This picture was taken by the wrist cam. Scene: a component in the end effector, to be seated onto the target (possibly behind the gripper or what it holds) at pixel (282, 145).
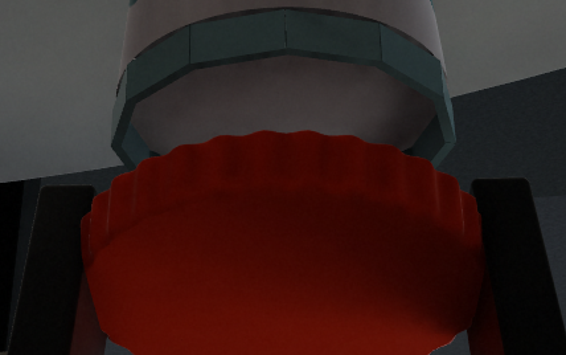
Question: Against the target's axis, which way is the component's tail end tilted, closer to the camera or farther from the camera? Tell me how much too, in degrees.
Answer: 6° closer
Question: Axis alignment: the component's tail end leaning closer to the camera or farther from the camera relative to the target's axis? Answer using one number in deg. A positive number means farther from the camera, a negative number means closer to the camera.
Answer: -6
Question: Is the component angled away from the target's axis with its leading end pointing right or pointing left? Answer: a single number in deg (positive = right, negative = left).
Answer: 0
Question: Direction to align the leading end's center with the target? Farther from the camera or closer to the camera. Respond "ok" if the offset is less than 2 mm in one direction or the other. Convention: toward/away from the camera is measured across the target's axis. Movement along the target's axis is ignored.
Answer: ok
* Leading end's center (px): (281,246)
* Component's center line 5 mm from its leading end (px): (282,280)
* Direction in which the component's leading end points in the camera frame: [0.02, -0.81, 0.58]
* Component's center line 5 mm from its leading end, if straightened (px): (282,282)
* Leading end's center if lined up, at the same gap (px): (285,245)
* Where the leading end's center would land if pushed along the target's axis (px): (279,146)
